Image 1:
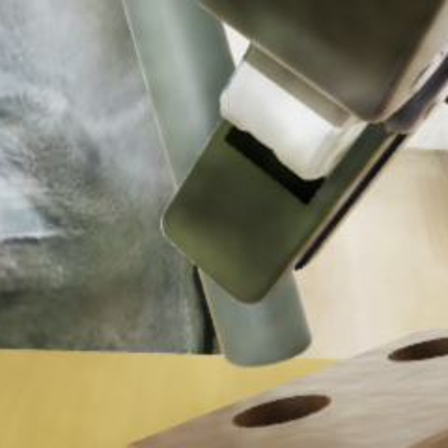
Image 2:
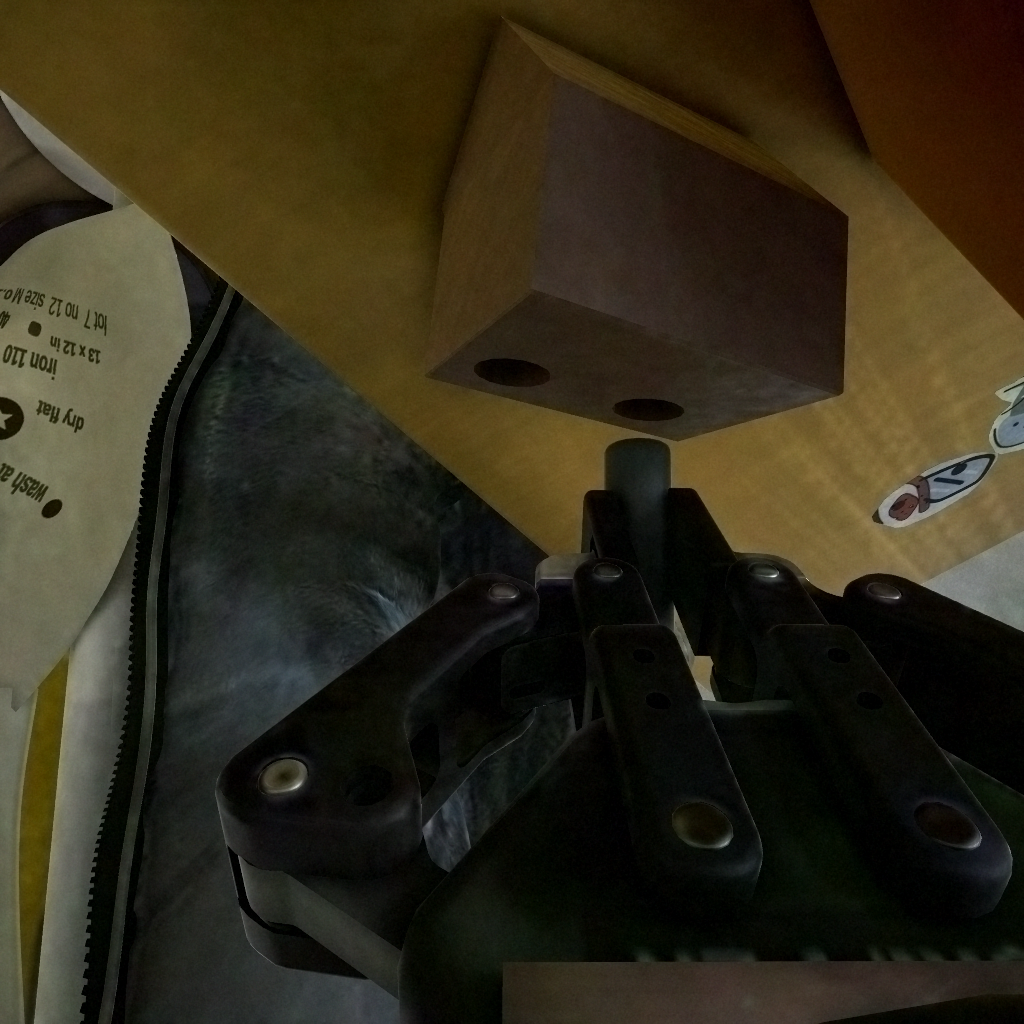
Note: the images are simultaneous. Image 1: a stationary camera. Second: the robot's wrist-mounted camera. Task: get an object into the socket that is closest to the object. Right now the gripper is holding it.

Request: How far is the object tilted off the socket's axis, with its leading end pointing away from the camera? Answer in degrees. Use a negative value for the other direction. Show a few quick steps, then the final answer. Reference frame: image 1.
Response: If it were straight, the object would be seen about 81° from end-on
It's seen about 75° from end-on
Its tail end leans 81 - 75 = 6° toward the camera, so its leading end points away from the camera
Answer: 6

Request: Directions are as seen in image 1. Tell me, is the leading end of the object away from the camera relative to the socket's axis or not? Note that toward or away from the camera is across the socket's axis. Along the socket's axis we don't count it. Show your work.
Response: Image 1: leading end at [270, 355], socket at [280, 410]
Image 2: leading end at [637, 446], socket at [647, 410]
Let g be the gap along the axis, d the offset away from image 1's camera, and s the offset to the right in image 1
s ≈ 1.0 mm
In image 1 it looks 9.4 mm out along the axis: 0.97 g + 0.23 d = 9.4
In image 2 it looks -1.9 mm across the axis (right is positive): -0.94 d - 0.35 s = -1.9
Solving: g = 9.3 mm, d = 1.6 mm
Answer: yes

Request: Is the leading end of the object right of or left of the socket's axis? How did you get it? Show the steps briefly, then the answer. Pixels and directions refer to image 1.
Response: Leading end at [270, 355], socket at [280, 410]
Gap along the axis ≈ 9.2 mm
Pushed straight in, it lands at [285, 406]
Its miss has a component of 5.8 px right
Scale that way ≈ 5.85 px/mm
Offset = 5.8 / 5.85 = 1.0 mm
Answer: right

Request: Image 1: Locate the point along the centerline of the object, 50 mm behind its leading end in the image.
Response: [192, 82]

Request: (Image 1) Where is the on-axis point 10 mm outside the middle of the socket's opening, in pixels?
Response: [263, 353]

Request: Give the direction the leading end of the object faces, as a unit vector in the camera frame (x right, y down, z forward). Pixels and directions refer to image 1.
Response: [0.27, 0.96, -0.02]

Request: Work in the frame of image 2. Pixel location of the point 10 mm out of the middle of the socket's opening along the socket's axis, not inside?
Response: [645, 449]

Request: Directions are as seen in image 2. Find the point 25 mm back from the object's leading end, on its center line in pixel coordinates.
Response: [638, 547]

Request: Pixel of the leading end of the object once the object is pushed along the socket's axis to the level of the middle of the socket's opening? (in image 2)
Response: [640, 409]
